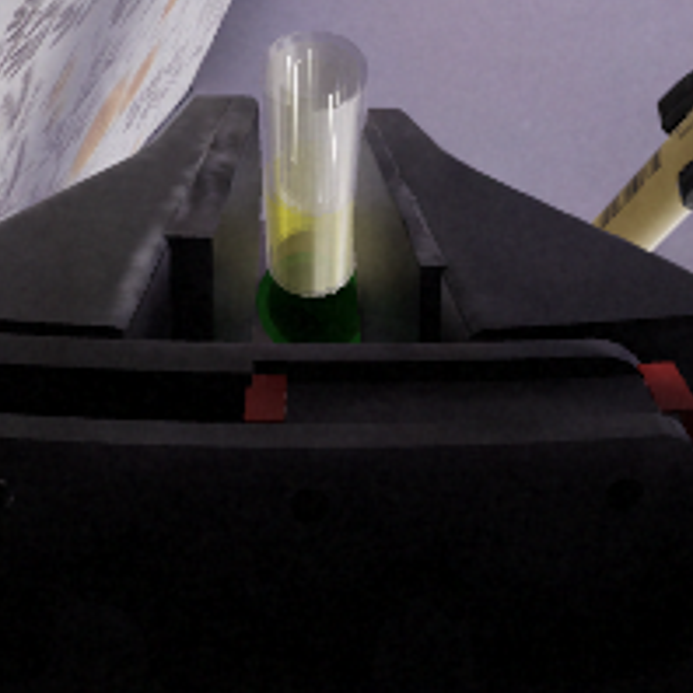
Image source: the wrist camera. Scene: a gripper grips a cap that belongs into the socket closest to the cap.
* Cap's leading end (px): [311, 260]
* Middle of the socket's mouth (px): [315, 306]
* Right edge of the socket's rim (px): [363, 312]
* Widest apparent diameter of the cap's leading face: 89 px
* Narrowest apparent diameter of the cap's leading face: 71 px
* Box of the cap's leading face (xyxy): [266, 225, 355, 297]
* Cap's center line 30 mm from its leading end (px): [312, 119]
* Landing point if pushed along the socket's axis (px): [294, 287]
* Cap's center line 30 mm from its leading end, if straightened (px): [375, 160]
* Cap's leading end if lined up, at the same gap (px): [333, 281]
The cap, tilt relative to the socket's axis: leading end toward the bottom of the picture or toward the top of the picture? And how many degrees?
Down, 10.3 deg
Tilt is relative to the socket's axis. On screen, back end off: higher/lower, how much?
Higher, 10.3°
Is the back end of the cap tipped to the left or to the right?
left
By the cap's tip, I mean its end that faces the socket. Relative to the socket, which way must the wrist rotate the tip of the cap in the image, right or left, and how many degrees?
Left, 14.7 degrees
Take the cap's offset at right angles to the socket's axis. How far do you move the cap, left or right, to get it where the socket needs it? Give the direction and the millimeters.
3.3 mm right
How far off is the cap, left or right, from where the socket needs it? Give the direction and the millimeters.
3.3 mm left
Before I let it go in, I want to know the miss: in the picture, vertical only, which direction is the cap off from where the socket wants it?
Up
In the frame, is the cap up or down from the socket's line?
It's up from the line in the frame.
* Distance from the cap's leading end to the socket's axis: 4.3 mm
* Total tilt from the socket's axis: 18.1 deg
